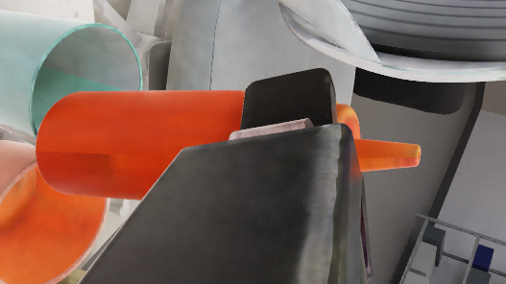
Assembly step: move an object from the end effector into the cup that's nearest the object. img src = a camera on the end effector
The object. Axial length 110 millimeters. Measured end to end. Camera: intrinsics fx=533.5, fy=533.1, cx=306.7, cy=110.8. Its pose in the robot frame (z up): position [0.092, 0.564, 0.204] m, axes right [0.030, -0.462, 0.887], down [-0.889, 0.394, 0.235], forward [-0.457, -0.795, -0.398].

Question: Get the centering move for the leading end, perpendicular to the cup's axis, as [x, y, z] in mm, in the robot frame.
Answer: [11.9, -11.6, 0.0]
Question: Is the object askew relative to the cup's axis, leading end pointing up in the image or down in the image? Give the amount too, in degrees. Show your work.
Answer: Leading end at (77, 142)
50 mm back along its center line: (207, 160)
If it were straight, that would be at (200, 186)
The difference has a component of 27.2 px up in the image
At about 3.48 px/mm, that's 27.2 / 3.48 = 7.8 mm
Its rear end leans asin(7.8 / 50) = 9° that way, so its leading end points down in the image
Answer: 9 degrees down
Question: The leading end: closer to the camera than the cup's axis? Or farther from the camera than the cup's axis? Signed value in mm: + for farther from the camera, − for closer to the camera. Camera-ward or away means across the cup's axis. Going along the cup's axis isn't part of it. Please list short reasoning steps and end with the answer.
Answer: Leading end at (77, 142), cup at (92, 94)
Gap along the axis ≈ 3.4 mm
Pushed straight in, it lands at (70, 139)
Its miss has a component of 3.6 px closer to the camera
Scale that way ≈ 2.29 px/mm
Offset = 3.6 / 2.29 = 1.6 mm
Answer: -1.6
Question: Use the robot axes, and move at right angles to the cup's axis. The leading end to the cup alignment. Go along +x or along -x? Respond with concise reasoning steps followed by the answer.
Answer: Move down in the image ≈ -16.6 mm, along [-0.78, 0.63, 0.00]
Move farther from the camera ≈ 1.6 mm, along [-0.63, -0.78, 0.00]
x: -16.6 × -0.78 + 1.6 × -0.63 = 11.9 mm
Answer: +x
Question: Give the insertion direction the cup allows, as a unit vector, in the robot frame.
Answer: [0.00, 0.00, -1.00]
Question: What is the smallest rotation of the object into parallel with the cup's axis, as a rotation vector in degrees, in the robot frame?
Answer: [-5, -7, 0]
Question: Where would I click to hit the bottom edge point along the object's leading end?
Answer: (63, 194)
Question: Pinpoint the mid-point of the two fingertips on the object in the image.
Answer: (317, 128)
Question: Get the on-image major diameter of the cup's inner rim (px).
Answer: 136
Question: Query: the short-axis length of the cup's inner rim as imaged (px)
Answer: 104
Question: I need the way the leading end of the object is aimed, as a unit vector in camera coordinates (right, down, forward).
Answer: [-0.92, -0.08, 0.38]
